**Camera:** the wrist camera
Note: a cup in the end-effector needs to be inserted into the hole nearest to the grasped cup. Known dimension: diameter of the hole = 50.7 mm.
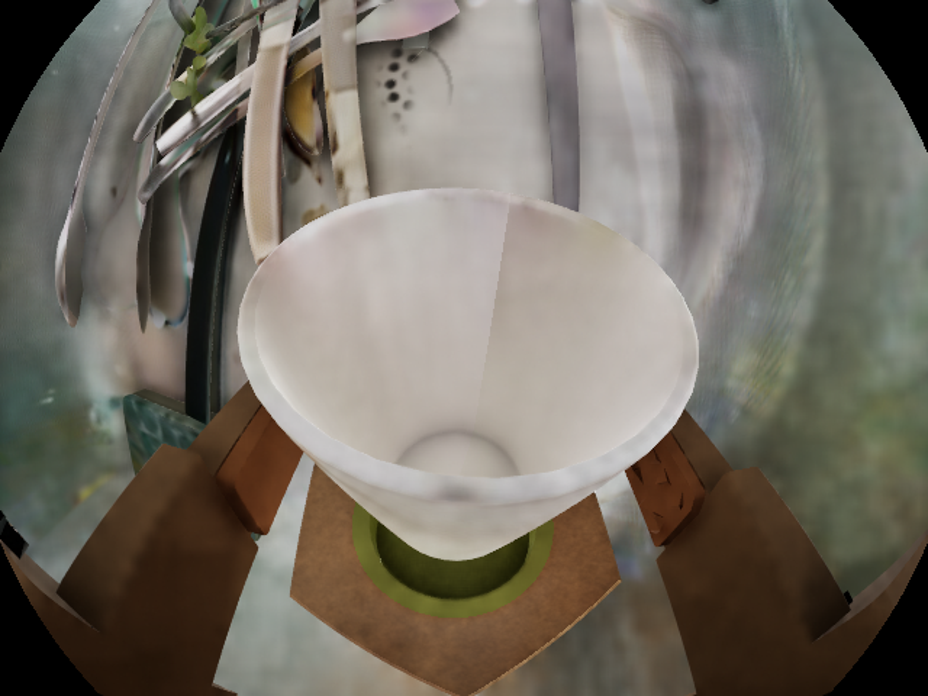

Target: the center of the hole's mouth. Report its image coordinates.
(452, 519)
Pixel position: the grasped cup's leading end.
(455, 490)
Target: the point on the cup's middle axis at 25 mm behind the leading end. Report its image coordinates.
(458, 452)
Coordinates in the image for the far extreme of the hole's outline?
(453, 452)
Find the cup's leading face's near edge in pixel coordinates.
(454, 561)
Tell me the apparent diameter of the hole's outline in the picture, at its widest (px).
167
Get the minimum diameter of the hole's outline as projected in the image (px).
147
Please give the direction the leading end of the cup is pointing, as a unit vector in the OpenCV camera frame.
[-0.05, 0.71, 0.71]
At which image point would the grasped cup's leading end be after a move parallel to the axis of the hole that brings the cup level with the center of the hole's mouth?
(454, 498)
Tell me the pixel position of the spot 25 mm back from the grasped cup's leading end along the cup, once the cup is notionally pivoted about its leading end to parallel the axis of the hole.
(456, 441)
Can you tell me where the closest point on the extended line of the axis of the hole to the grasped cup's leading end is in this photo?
(452, 511)
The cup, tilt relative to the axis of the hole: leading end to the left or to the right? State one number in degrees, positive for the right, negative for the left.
-1
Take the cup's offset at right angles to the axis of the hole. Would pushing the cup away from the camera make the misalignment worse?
Yes
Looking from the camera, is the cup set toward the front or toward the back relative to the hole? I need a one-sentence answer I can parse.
It is set toward the back.
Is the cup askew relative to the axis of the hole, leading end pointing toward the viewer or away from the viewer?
away
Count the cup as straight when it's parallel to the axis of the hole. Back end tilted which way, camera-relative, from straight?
Toward the camera.
